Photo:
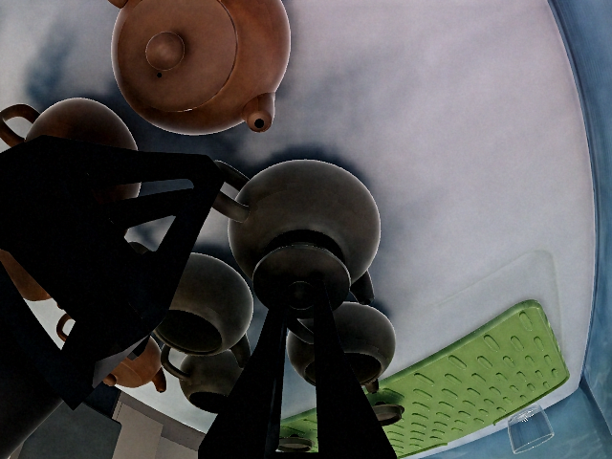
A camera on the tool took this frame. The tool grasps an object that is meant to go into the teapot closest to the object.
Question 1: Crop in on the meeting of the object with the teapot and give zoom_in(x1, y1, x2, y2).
zoom_in(200, 200, 360, 360)
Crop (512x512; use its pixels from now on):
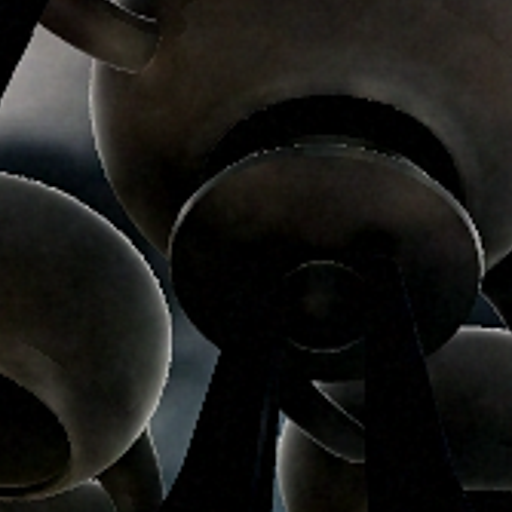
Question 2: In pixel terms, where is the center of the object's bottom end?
[327, 231]
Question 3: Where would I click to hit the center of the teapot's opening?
[328, 204]
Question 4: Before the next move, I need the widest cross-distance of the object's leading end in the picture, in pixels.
244 px
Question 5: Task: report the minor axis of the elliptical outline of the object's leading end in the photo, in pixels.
184 px
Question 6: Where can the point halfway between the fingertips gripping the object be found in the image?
[323, 274]
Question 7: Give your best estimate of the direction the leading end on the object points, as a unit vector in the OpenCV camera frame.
[0.03, -0.55, 0.84]
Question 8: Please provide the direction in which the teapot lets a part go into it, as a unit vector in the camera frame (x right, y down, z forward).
[0.02, -0.56, 0.83]
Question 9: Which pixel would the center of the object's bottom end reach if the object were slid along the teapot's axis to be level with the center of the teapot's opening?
[327, 218]
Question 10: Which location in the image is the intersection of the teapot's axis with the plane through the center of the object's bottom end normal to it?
[328, 217]
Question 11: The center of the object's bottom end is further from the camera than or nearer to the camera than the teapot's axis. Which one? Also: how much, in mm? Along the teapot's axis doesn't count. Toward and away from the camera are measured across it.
further, 2.7 mm
